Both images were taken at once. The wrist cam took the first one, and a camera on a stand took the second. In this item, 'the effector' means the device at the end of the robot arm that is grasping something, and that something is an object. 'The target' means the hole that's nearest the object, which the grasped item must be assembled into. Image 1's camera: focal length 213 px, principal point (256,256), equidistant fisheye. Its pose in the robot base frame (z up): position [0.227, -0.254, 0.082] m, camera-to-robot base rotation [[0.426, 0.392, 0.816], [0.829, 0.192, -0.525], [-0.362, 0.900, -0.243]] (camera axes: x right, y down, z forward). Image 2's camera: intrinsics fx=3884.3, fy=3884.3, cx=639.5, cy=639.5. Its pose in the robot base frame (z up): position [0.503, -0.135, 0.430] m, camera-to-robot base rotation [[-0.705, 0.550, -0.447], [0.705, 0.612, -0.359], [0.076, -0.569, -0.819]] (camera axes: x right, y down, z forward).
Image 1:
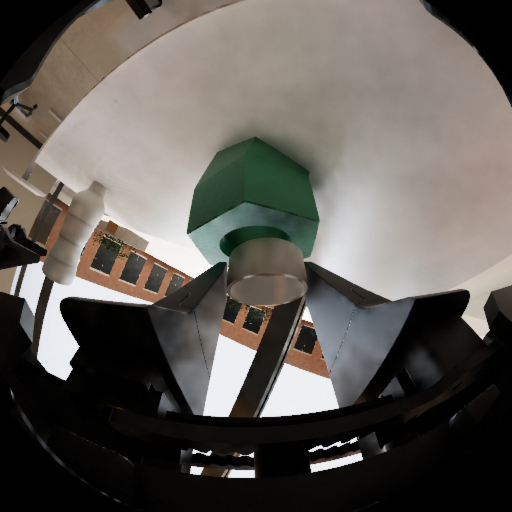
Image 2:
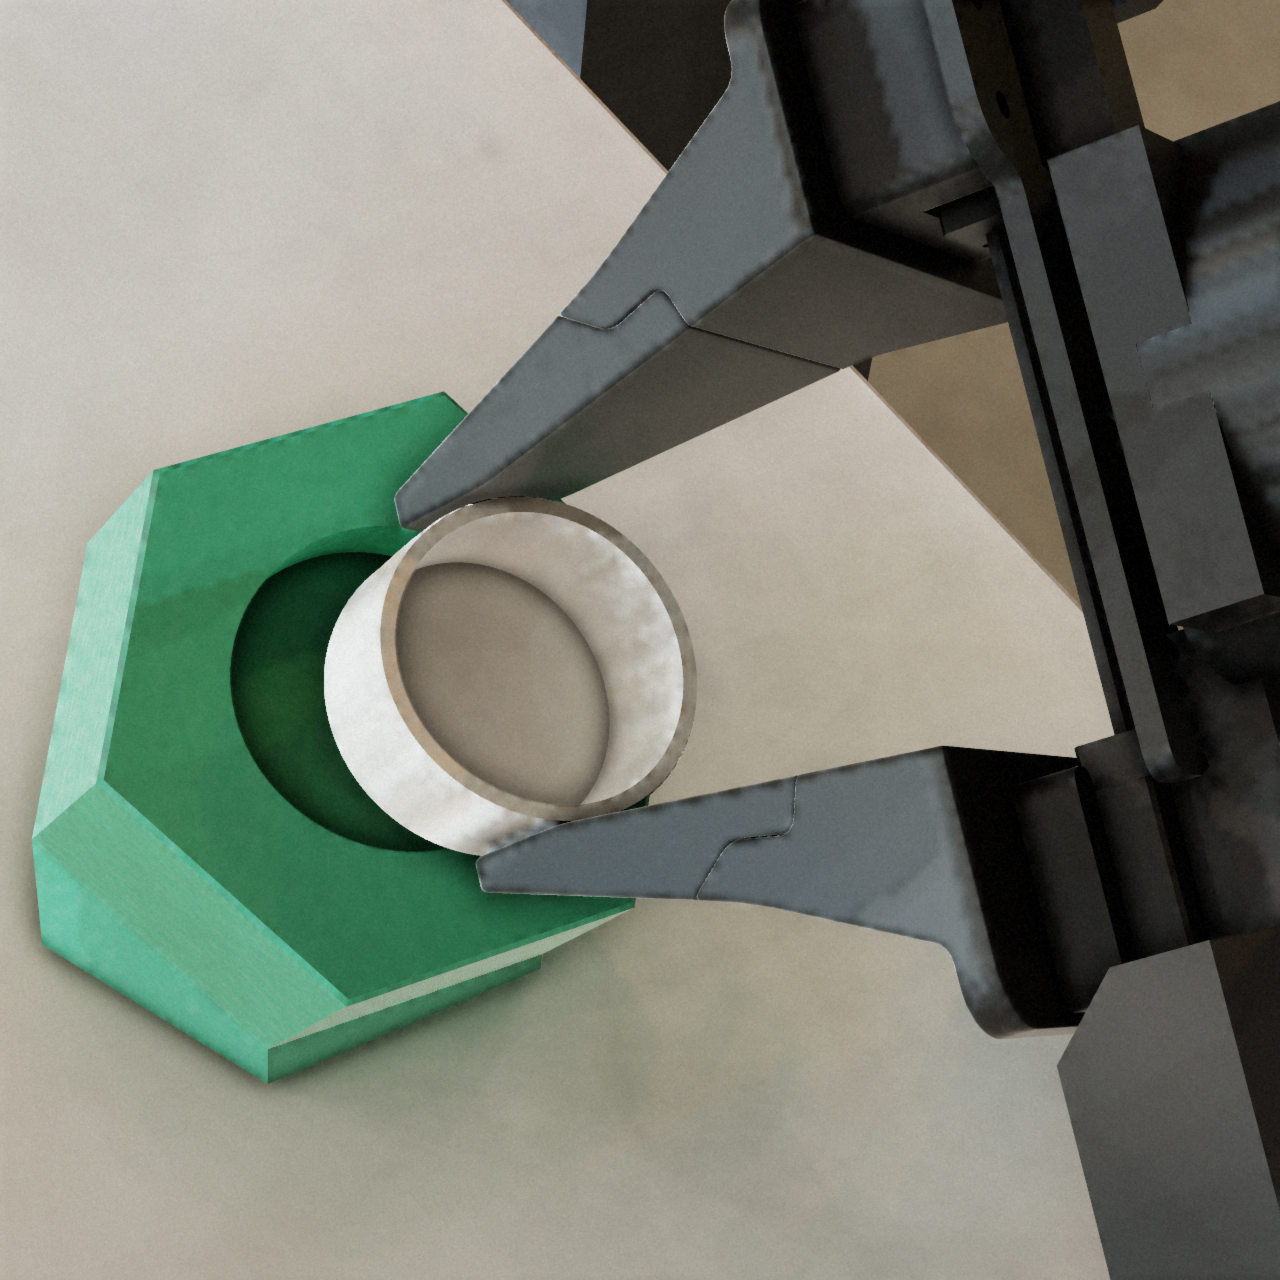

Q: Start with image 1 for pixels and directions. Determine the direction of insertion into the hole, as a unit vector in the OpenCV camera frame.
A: [-0.03, -0.89, 0.45]
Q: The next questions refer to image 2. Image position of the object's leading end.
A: (469,706)
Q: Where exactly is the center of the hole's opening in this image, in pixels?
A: (398,689)
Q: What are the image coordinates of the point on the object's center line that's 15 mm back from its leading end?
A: (525,669)
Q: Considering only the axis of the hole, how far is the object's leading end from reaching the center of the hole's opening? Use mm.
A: 9 mm
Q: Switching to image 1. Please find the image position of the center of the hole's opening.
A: (255,246)
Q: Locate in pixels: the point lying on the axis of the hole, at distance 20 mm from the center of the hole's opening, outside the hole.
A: (256,280)
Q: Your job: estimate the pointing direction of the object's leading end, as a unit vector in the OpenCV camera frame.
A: [0.00, -0.84, 0.54]
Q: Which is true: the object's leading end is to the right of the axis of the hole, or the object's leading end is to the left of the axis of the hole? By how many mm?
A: Right, 5 mm
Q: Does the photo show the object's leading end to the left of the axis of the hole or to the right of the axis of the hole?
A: Right
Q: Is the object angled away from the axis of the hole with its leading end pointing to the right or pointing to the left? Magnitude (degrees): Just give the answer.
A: Right, 1°
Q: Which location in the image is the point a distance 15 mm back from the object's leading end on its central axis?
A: (267,284)
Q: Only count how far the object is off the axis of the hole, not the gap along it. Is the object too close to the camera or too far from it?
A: Too close
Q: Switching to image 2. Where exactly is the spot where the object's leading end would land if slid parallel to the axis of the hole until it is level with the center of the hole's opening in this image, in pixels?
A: (443,725)
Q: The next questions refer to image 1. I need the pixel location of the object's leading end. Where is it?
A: (266,258)
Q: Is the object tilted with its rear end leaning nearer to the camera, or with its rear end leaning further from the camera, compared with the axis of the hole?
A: Nearer
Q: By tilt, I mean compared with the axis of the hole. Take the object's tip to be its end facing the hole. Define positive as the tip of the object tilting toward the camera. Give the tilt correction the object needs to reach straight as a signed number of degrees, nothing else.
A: 6
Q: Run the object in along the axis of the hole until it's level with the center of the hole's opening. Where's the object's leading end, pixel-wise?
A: (265,242)
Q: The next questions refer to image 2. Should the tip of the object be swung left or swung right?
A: It should be swung right.
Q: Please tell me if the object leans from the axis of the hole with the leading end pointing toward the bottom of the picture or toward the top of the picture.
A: Down
